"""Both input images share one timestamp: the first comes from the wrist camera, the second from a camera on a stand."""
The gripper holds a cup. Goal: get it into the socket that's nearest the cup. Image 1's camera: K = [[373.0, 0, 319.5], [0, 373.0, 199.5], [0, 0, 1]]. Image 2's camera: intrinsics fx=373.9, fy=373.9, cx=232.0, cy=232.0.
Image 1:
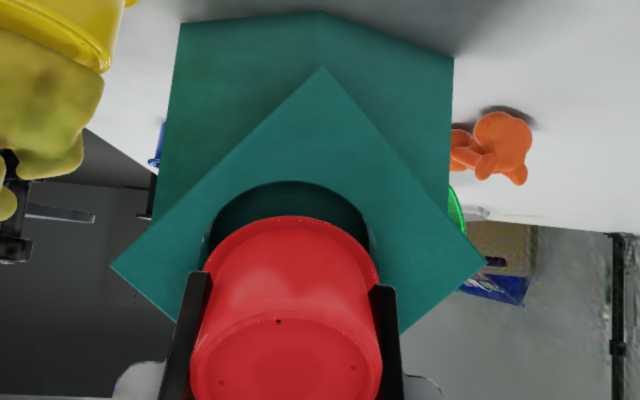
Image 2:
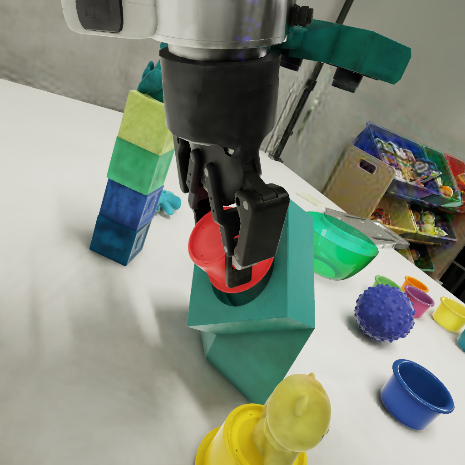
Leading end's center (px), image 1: [290, 294]
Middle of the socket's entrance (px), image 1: [290, 269]
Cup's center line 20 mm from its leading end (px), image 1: [289, 329]
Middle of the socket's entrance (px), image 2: [240, 266]
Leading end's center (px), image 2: [240, 257]
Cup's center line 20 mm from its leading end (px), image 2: [229, 247]
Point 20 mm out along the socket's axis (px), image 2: [226, 259]
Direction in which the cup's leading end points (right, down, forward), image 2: [0.53, 0.48, 0.70]
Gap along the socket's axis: 6.8 mm
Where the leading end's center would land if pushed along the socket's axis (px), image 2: [245, 259]
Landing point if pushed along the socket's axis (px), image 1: [290, 286]
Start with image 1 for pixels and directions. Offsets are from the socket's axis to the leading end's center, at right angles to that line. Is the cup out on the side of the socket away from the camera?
Yes
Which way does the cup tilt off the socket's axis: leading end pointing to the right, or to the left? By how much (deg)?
1 deg right
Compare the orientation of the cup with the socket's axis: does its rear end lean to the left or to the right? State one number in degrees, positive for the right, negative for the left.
-1
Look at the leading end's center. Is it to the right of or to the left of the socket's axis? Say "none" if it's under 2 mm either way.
none
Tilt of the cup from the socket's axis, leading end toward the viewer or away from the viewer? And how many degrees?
9 deg toward
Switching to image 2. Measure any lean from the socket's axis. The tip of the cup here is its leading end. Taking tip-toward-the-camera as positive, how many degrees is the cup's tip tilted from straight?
-3 degrees
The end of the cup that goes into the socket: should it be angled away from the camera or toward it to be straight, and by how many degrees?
Toward the camera, 3°
